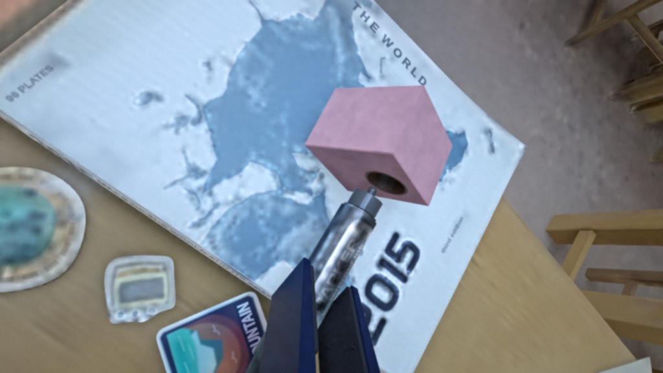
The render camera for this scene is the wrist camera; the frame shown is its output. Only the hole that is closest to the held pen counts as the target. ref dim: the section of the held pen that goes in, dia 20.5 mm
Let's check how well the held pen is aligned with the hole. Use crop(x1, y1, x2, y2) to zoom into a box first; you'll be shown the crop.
crop(260, 120, 470, 330)
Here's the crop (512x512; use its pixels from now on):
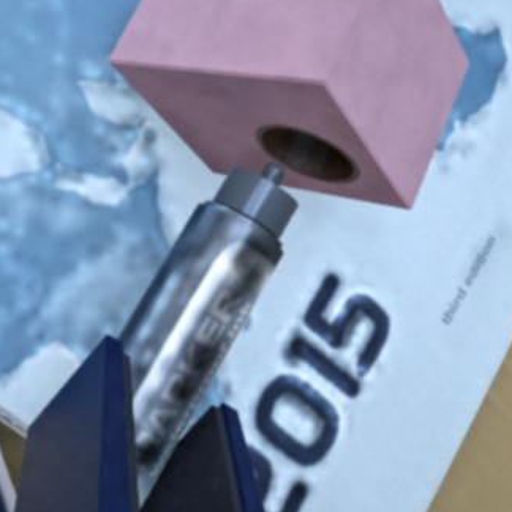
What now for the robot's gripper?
Tilt the held pen's back end 5.5 degrees right and 7.8 degrees toward the camera, pivoting on its leading end. Shift the held pen 5 mm right and 9 mm away from the camera. Then push it straight in.
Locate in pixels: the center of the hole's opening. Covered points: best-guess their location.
(306, 155)
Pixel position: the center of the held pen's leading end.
(278, 163)
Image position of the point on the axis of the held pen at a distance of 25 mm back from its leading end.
(218, 266)
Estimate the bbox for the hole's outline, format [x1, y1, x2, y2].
[261, 128, 353, 180]
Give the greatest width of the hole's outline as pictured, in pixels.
99
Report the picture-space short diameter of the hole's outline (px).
37
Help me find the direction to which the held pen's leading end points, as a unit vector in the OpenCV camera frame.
[0.51, -0.84, 0.17]
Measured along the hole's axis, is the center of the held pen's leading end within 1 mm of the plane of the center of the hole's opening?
no
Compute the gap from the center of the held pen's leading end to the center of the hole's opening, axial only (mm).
8
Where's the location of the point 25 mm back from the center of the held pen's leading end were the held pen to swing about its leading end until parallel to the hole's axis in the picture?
(230, 269)
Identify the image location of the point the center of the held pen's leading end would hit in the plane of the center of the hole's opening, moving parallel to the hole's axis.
(293, 131)
